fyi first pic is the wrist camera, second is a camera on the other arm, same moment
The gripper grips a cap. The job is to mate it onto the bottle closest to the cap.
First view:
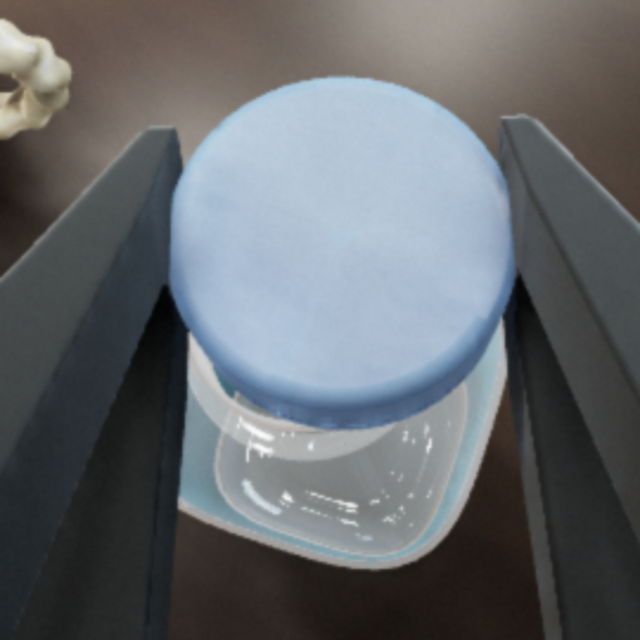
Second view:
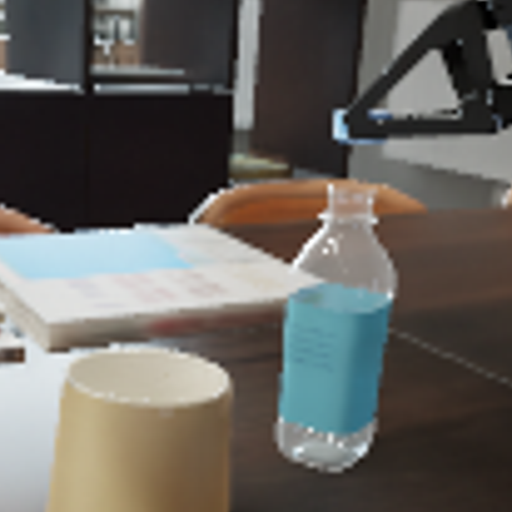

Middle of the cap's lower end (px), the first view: (345, 276)
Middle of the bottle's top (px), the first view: (296, 315)
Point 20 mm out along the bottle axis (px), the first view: (282, 277)
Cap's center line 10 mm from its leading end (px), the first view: (342, 250)
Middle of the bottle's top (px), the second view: (351, 189)
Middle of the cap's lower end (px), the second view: (360, 139)
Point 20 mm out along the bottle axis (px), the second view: (355, 153)
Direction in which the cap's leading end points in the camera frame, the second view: [-0.04, 0.94, 0.34]
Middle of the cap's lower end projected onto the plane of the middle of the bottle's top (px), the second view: (355, 187)
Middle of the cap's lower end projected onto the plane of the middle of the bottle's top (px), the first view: (353, 327)
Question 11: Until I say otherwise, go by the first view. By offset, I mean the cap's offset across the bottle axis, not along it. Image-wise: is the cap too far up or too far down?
Too far down
